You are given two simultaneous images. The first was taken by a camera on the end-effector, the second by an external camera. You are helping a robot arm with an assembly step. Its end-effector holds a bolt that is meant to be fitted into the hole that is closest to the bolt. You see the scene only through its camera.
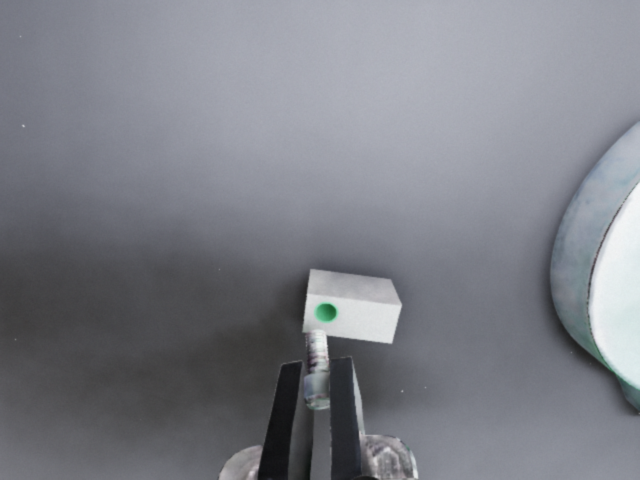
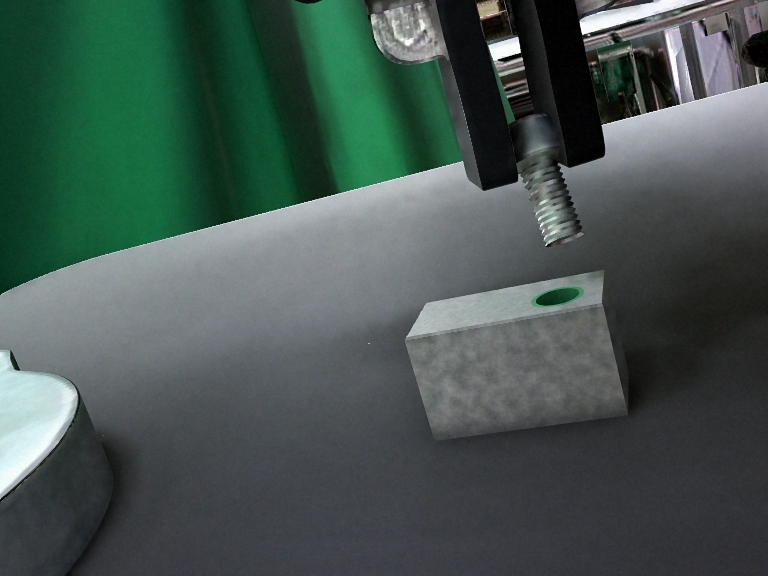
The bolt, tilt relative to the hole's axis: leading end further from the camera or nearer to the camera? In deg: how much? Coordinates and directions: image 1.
24° nearer

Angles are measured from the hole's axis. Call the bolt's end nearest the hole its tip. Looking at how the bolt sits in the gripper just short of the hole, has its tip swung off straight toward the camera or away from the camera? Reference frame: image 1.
Its tip has swung 24° toward the camera.

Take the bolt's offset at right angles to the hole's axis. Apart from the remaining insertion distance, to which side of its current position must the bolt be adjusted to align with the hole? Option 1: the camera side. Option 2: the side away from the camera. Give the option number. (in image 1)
1

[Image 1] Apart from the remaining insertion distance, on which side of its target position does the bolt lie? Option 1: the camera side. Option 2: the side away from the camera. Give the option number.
2

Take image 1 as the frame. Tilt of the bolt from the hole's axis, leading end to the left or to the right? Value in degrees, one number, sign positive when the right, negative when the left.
-7

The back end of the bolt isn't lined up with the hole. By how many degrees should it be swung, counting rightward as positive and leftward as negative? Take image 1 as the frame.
-7°
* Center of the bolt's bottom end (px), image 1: (315, 334)
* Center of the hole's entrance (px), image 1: (326, 312)
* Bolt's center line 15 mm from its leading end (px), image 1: (318, 374)
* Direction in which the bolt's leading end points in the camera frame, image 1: [-0.08, -0.69, 0.72]
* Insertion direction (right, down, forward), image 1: [0.03, -0.33, 0.94]
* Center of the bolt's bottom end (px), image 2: (565, 239)
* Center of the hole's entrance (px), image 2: (557, 296)
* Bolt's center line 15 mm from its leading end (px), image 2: (539, 168)
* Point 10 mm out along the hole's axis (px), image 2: (545, 248)
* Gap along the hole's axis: 9.8 mm
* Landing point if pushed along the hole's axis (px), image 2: (576, 286)
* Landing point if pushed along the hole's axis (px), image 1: (316, 319)

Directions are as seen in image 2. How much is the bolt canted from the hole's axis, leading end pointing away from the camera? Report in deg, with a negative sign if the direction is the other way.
-25
